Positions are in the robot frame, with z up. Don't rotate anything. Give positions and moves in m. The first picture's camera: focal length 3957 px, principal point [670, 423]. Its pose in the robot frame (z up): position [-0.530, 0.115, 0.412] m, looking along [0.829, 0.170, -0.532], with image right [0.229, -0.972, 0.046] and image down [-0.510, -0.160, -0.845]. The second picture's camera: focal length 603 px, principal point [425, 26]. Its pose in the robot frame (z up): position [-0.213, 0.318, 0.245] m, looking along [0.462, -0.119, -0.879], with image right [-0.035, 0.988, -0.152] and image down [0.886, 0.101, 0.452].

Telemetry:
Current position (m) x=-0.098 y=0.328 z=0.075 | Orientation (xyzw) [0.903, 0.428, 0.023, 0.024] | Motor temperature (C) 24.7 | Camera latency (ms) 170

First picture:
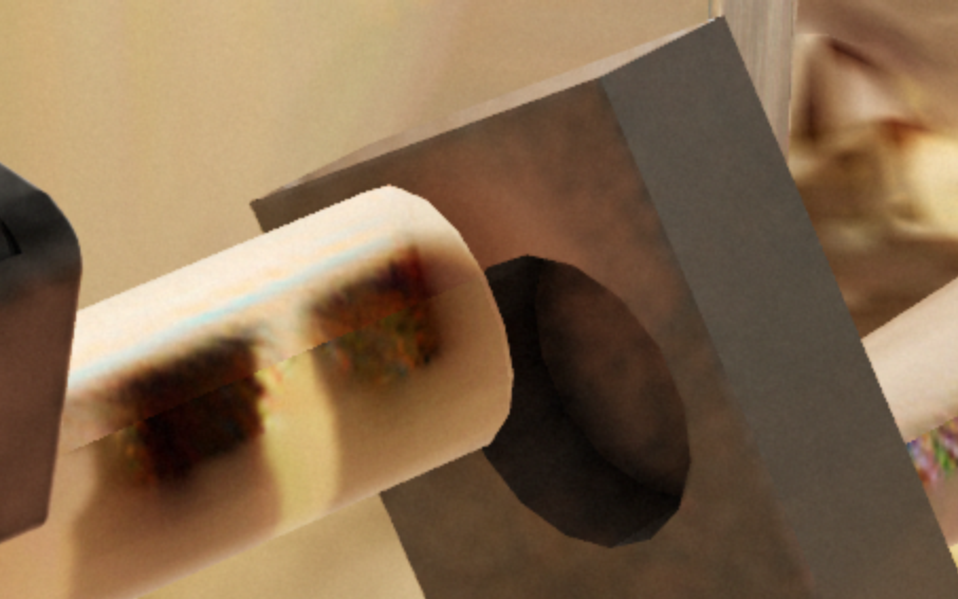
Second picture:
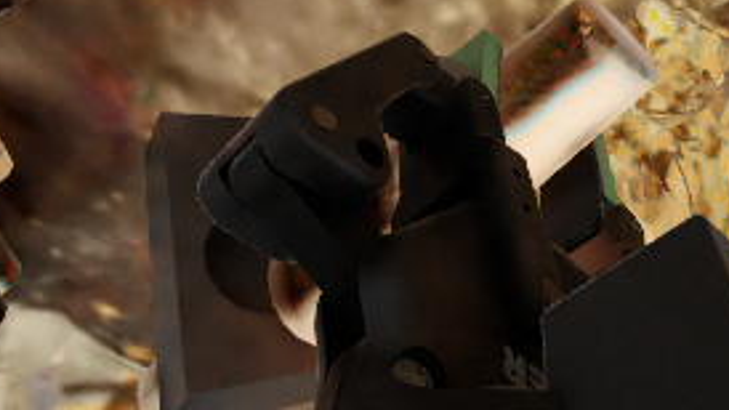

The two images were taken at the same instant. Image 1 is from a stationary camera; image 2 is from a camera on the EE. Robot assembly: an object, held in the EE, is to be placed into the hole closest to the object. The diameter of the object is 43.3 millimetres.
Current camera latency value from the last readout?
170 ms
